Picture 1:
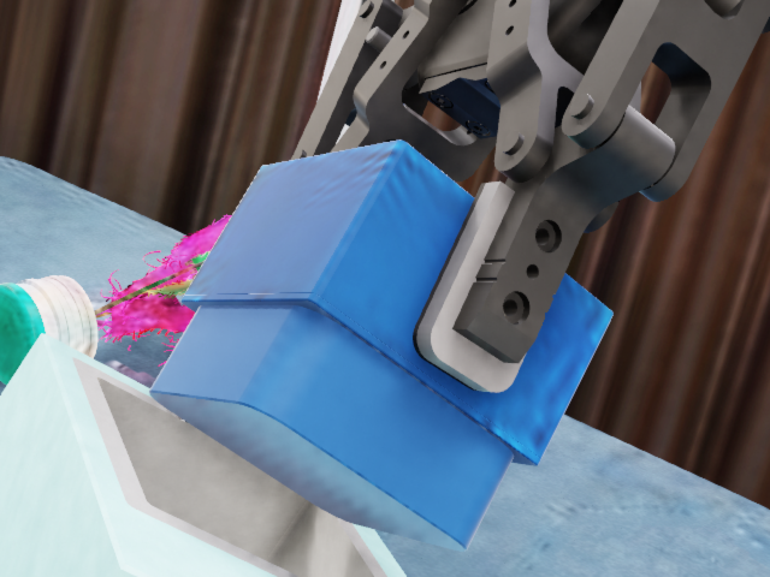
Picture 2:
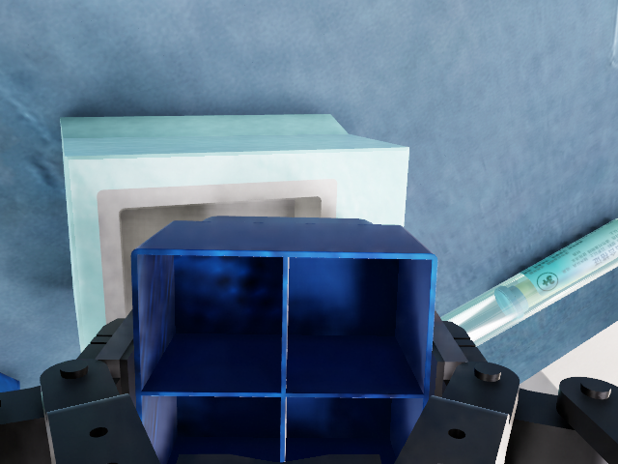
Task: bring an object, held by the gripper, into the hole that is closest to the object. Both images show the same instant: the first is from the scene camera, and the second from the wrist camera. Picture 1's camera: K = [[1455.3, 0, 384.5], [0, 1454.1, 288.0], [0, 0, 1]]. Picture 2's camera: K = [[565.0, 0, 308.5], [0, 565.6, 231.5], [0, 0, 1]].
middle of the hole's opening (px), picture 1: (245, 496)
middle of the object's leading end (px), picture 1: (301, 470)
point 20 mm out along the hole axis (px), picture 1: (295, 422)
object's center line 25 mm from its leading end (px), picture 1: (357, 369)
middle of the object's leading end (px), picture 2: (286, 309)
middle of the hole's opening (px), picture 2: (228, 298)
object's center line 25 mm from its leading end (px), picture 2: (285, 337)
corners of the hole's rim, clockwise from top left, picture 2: (118, 208), (321, 196), (315, 370), (131, 405)
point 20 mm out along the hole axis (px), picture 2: (246, 322)
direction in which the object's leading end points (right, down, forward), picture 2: [-0.03, -0.18, 0.98]
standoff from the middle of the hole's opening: 15.2 mm
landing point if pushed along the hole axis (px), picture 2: (271, 293)
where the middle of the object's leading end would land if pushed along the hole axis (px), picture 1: (262, 528)
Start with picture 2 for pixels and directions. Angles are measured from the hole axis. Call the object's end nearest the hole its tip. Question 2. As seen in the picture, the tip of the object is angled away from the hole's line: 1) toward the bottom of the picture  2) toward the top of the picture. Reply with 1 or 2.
1
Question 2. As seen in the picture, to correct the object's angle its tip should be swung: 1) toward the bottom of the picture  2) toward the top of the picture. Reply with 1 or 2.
2
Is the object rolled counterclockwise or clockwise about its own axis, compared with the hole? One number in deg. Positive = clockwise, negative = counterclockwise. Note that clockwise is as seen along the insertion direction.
1
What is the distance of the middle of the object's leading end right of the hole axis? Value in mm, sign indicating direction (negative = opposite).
15.0
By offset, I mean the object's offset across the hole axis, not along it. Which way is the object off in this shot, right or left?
It's off to the right.
